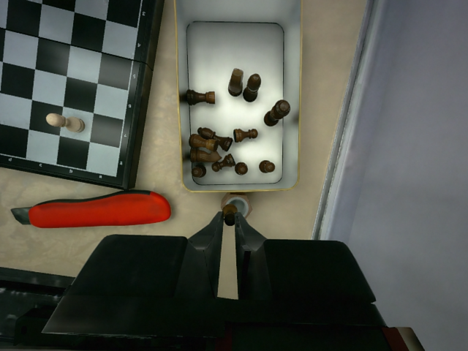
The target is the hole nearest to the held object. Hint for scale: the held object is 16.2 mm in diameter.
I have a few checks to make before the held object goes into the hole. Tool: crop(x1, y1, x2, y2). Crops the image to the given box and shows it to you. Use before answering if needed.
crop(190, 170, 290, 270)
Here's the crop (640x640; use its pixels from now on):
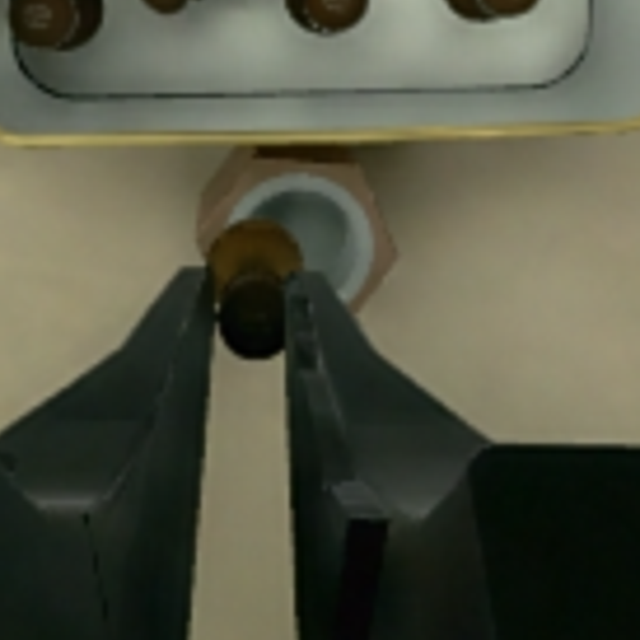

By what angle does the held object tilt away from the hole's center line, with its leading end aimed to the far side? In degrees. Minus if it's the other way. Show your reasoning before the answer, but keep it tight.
If it were straight, the held object would be seen about 18° from end-on
It's seen about 21° from end-on
Its rear end leans 21 - 18 = 3° to the far side, so its leading end points to the near side
So: -3

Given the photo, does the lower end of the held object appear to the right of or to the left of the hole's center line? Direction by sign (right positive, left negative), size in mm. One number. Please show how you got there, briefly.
Leading end at [254, 260], hole at [297, 248]
Gap along the axis ≈ 3.8 mm
Pushed straight in, it lands at [254, 253]
Its miss has a component of 43.6 px left
Scale that way ≈ 5.84 px/mm
Offset = 43.6 / 5.84 = 7.5 mm
So: -7.5

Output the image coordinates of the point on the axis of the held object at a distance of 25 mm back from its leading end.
[256, 323]

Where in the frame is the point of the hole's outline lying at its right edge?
[357, 240]

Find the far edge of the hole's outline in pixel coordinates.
[305, 307]

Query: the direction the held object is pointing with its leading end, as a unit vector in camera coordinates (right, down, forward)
[-0.04, -0.14, 0.99]

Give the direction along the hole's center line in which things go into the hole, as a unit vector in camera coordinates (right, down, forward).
[-0.05, -0.09, 1.00]

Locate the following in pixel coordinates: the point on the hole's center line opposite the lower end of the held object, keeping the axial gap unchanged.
[299, 255]

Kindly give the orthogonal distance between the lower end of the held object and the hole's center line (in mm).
7.5 mm
